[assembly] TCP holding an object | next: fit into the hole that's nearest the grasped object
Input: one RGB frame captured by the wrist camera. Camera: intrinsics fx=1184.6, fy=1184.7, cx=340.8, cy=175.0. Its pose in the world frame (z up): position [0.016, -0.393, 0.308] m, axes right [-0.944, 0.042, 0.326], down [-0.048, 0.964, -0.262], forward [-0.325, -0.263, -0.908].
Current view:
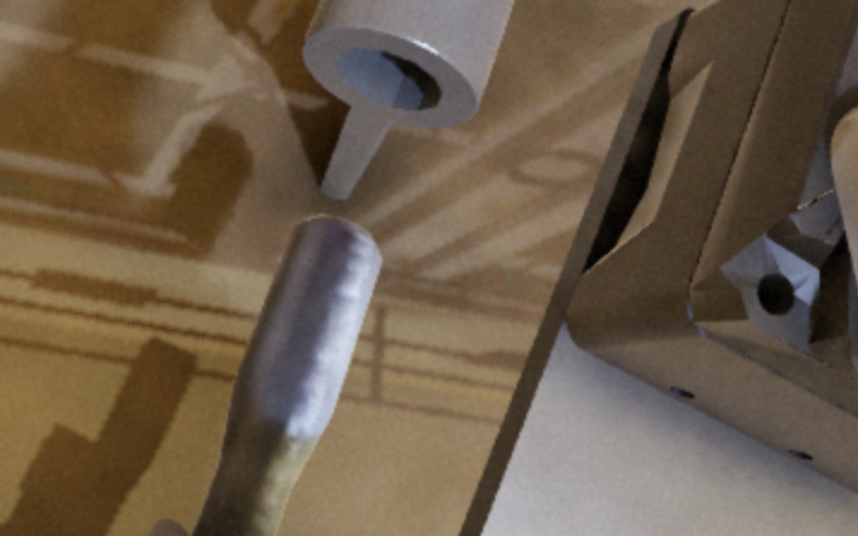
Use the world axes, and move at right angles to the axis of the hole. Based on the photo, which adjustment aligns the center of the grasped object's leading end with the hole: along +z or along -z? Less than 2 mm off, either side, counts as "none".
-z
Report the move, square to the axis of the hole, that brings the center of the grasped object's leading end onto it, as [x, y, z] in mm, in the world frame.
[0.7, -0.3, -3.3]
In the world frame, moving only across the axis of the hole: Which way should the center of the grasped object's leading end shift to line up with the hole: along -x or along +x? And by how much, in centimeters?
0.07 cm +x
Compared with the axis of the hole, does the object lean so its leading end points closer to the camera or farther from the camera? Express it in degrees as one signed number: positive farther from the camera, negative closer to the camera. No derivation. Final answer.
12
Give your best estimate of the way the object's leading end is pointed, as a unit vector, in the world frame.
[-0.40, -0.89, -0.21]
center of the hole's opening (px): (388, 80)
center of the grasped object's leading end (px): (339, 236)
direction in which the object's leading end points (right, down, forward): [0.28, -0.79, 0.55]
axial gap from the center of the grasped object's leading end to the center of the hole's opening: 3.34 cm
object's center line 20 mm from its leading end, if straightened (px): (299, 342)
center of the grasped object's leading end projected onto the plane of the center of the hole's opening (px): (398, 76)
